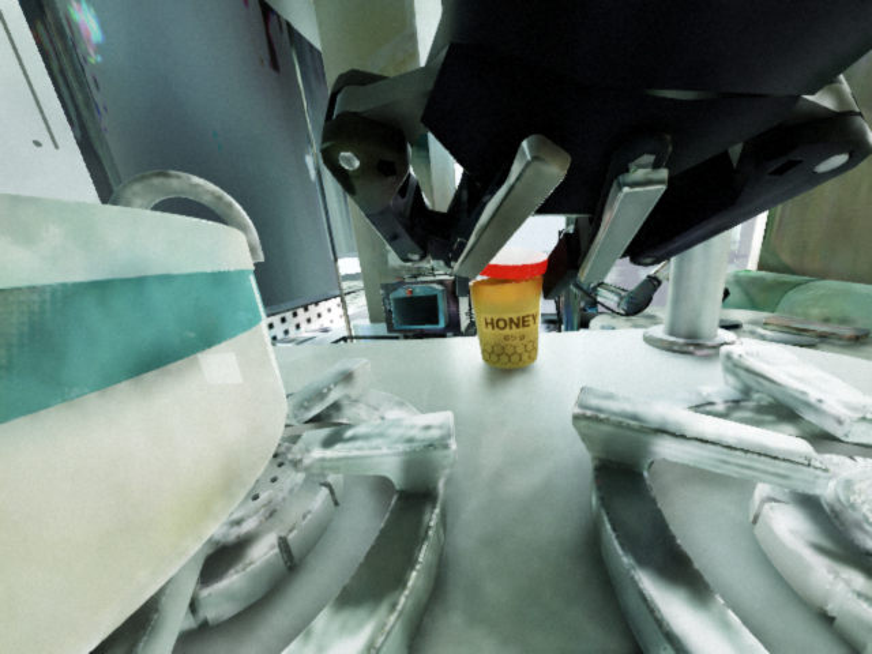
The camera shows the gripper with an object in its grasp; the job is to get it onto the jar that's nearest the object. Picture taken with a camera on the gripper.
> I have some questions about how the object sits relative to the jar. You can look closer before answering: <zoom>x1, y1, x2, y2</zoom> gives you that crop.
<zoom>450, 210, 600, 360</zoom>
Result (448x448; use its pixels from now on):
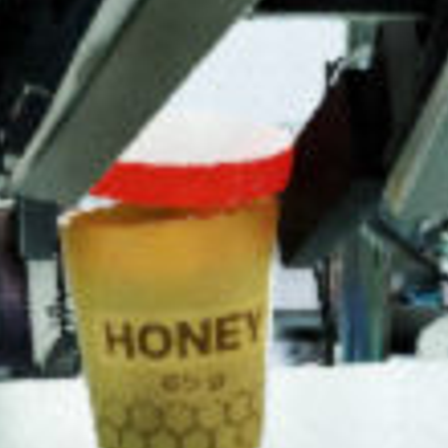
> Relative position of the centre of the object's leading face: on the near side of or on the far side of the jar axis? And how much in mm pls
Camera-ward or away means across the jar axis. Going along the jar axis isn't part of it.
Can't tell exactly from this view: probably between 7.0 mm to the near side and 23.0 mm to the far side. I'd look again from closer, or from another side.
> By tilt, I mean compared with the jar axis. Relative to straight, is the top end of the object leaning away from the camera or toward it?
It leans 11.0 degrees toward the camera.
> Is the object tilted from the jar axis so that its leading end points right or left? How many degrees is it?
left, 8.2°
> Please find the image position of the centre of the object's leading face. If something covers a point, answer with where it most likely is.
(162, 170)
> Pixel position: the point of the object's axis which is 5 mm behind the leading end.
(164, 146)
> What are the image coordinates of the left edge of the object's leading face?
(41, 166)
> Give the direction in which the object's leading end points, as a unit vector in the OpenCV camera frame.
[0.02, 0.89, 0.46]
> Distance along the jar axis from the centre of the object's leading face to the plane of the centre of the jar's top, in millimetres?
7.7 mm
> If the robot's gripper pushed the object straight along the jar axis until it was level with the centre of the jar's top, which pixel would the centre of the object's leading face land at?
(164, 207)
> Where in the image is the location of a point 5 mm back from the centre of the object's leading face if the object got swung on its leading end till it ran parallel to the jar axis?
(161, 146)
